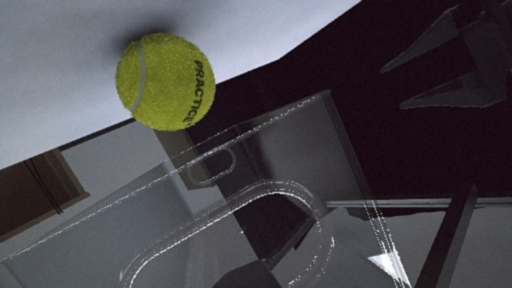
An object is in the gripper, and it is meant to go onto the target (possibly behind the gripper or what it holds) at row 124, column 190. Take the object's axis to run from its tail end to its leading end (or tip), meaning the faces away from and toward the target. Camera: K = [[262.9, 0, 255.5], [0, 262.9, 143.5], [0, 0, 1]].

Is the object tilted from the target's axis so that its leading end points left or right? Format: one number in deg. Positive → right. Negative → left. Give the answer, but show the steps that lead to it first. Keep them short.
Leading end at (195, 147)
50 mm back along its center line: (228, 207)
If it were straight, that would be at (228, 207)
The difference has a component of 0.8 px left
At about 1.39 px/mm, that's 0.8 / 1.39 = 0.6 mm
Its tail end leans asin(0.6 / 50) = 1° that way, so its leading end points right
Final answer: 1

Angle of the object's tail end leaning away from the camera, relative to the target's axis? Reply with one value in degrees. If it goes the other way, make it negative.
0
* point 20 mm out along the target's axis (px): (203, 148)
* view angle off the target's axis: 87°
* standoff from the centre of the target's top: 16.5 mm
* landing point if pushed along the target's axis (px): (184, 127)
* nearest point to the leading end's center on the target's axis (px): (201, 144)
